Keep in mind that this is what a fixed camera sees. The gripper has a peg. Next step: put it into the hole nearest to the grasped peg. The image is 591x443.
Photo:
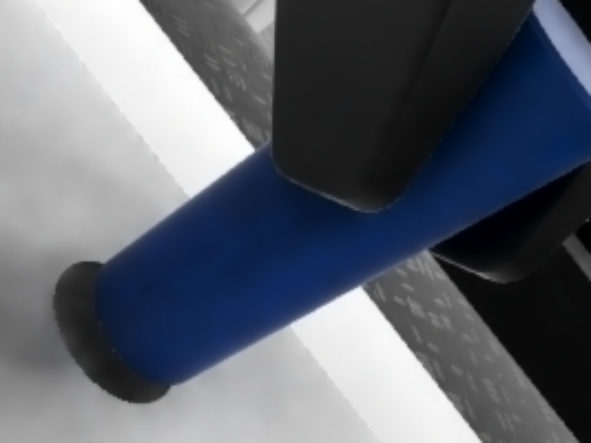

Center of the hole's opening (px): (118,329)
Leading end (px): (148,319)
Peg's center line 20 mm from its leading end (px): (282,233)
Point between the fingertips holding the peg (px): (393,232)
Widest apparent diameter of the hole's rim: 159 px
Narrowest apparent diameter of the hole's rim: 96 px
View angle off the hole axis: 53°
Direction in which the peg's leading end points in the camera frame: [-0.65, 0.45, 0.61]
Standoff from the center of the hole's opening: 0.0016 m
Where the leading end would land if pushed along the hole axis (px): (138,326)

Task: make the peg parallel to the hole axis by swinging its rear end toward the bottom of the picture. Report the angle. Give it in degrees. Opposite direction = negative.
-2

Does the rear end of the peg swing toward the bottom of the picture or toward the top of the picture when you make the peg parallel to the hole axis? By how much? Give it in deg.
Up, 2°

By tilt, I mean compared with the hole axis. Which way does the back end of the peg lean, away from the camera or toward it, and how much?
Toward the camera, 5 degrees.

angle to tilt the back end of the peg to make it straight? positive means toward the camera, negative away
-5°

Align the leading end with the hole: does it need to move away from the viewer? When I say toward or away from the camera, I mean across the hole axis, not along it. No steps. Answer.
No
